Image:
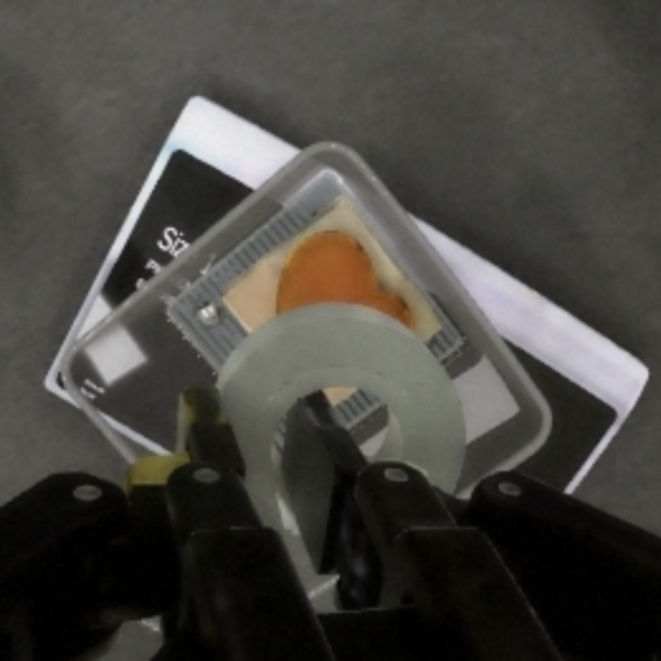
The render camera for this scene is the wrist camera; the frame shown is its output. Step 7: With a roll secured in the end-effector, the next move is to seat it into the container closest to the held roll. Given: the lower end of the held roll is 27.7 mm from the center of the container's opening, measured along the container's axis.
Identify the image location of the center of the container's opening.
(305,401)

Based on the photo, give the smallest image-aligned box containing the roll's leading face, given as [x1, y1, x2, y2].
[209, 301, 446, 528]

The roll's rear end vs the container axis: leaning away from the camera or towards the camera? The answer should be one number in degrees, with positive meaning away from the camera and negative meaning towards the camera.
-3

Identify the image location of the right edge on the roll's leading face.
(445,424)

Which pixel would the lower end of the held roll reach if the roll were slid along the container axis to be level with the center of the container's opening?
(331,379)

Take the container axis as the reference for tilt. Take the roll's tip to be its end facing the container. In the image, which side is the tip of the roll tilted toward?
Left

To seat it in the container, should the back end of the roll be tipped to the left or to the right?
left

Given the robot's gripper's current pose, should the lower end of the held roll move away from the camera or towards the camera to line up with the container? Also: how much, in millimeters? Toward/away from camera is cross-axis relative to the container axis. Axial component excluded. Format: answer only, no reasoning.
6.6 mm away

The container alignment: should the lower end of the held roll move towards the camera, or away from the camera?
away

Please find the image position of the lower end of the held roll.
(329,420)
